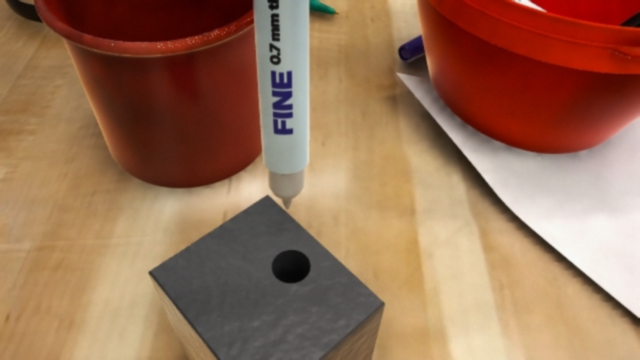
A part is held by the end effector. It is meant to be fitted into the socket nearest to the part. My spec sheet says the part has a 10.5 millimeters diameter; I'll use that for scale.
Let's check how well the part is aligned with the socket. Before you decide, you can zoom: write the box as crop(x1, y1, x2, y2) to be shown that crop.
crop(140, 30, 470, 360)
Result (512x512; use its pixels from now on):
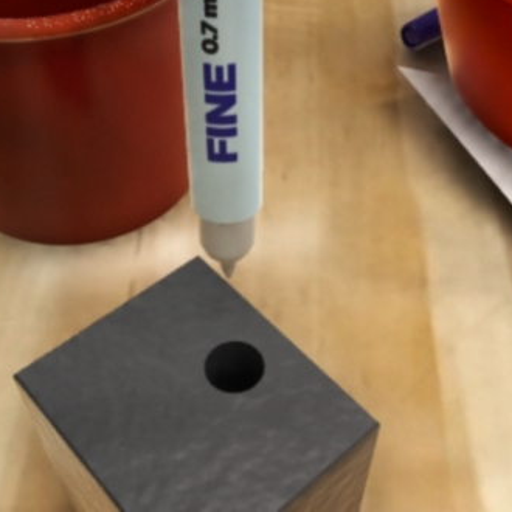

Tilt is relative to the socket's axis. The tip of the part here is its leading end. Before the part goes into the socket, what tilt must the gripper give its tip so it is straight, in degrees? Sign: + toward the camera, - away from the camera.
-10°

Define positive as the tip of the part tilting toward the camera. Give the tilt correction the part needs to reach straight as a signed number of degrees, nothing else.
-10

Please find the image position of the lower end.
(228, 276)

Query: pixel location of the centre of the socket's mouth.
(234, 366)

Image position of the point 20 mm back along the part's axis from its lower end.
(225, 172)

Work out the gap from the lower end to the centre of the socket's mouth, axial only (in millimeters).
27.1

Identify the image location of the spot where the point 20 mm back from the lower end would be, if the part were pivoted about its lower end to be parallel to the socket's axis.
(225, 188)

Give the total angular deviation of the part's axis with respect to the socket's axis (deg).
10
